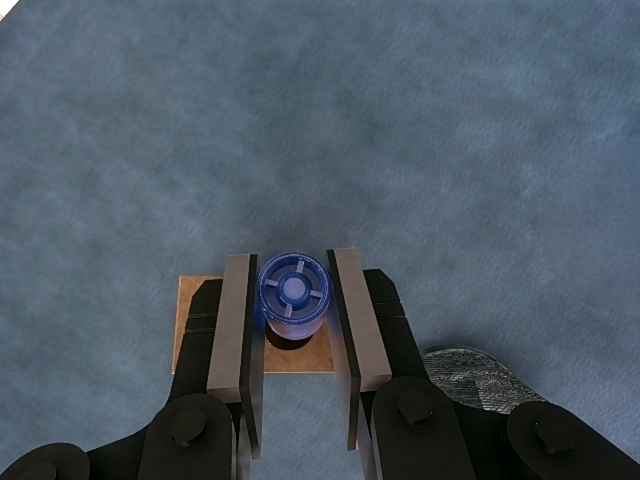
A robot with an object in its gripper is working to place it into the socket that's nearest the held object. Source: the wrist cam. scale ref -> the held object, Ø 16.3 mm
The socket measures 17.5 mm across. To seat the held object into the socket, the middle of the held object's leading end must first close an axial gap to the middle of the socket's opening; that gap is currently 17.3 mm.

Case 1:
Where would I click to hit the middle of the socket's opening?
(288, 321)

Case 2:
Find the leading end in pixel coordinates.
(295, 309)

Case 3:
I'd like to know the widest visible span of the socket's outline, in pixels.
58 px

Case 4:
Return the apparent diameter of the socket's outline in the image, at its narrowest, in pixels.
56 px

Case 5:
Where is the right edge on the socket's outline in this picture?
(317, 321)

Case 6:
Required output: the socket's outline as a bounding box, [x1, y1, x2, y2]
[260, 292, 317, 350]

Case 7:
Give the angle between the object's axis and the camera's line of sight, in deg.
9°

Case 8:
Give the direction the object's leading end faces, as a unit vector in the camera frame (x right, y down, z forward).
[-0.04, 0.30, 0.95]

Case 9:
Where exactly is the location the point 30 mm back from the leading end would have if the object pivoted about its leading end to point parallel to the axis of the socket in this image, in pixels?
(295, 292)

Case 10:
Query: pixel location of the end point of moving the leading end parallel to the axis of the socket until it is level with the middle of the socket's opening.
(295, 315)

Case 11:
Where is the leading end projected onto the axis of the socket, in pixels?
(287, 315)

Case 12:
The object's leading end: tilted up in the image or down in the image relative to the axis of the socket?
down

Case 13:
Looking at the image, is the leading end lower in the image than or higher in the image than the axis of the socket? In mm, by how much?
higher, 2 mm

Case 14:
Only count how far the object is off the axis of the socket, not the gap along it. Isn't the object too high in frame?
Yes

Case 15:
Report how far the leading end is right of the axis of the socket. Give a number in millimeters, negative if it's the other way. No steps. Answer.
2

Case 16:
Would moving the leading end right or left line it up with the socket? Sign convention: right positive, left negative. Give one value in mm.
-2
